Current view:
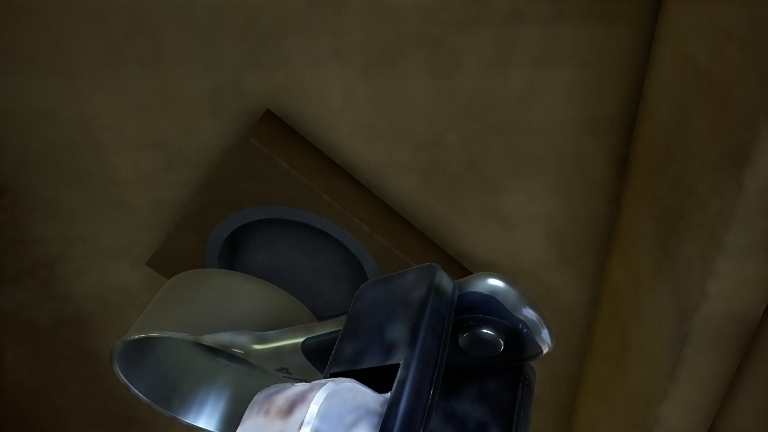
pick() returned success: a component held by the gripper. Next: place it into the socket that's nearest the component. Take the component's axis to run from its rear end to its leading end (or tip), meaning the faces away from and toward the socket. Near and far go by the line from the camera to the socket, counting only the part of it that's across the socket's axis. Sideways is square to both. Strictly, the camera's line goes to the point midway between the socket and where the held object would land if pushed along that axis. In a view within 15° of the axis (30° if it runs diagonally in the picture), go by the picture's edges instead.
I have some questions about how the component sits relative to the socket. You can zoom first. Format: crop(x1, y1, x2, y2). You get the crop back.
crop(30, 52, 410, 432)
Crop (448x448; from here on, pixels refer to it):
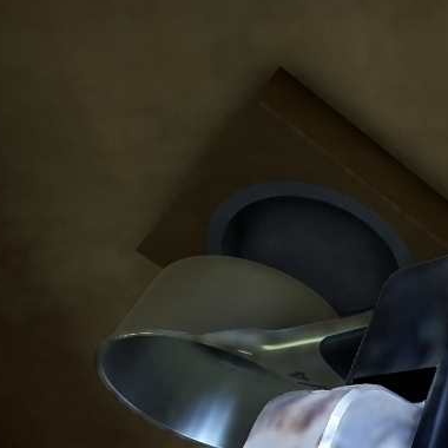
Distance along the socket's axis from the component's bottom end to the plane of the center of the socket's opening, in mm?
27 mm
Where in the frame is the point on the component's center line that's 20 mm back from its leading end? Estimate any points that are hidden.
[223, 384]
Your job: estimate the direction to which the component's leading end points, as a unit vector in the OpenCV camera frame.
[0.20, -0.69, 0.70]
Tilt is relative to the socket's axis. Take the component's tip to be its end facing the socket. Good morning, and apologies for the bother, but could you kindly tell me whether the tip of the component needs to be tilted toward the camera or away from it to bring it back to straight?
Away
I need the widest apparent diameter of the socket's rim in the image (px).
187 px
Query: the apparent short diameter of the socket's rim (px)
127 px
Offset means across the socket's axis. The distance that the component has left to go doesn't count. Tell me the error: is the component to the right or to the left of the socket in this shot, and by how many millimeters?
To the left, 9 millimeters
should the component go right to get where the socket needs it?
yes
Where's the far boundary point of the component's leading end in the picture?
[235, 359]
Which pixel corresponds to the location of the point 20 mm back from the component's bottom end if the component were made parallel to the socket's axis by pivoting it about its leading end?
[223, 378]
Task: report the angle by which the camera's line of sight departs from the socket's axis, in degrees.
47.6 degrees
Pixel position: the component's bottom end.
[254, 317]
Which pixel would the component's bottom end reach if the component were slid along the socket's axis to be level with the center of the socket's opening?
[287, 251]
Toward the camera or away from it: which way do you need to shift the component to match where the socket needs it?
Away
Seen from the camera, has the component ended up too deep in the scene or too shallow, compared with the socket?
Too shallow
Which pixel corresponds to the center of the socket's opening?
[310, 270]
